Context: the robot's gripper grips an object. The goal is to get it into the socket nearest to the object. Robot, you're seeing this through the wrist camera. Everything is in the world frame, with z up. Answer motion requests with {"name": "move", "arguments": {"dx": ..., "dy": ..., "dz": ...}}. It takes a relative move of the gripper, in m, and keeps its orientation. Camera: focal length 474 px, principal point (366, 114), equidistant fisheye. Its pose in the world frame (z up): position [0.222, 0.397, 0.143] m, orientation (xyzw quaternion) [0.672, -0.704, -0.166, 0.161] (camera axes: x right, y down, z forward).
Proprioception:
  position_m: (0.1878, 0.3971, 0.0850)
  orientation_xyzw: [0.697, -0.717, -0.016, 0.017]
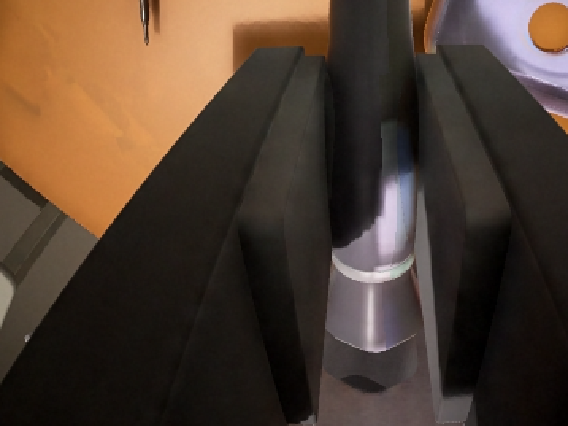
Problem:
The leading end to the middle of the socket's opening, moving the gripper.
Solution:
{"name": "move", "arguments": {"dx": -0.0110, "dy": 0.0013, "dz": -0.0005}}

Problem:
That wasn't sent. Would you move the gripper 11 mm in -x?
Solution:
{"name": "move", "arguments": {"dx": -0.0110, "dy": 0.0000, "dz": 0.0000}}
